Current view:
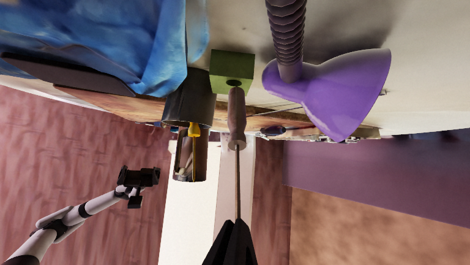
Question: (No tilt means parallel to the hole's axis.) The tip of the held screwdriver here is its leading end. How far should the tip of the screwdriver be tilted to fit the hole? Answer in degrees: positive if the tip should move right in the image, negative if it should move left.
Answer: +3°

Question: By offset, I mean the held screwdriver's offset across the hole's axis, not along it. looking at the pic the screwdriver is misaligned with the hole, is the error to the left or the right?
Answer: to the right

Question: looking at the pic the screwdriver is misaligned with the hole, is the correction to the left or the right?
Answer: to the left

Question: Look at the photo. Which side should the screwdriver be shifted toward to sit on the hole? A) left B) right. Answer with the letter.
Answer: A

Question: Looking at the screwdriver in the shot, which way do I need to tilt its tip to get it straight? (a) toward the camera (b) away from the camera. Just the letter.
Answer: a

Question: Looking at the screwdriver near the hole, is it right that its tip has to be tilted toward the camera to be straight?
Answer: Yes
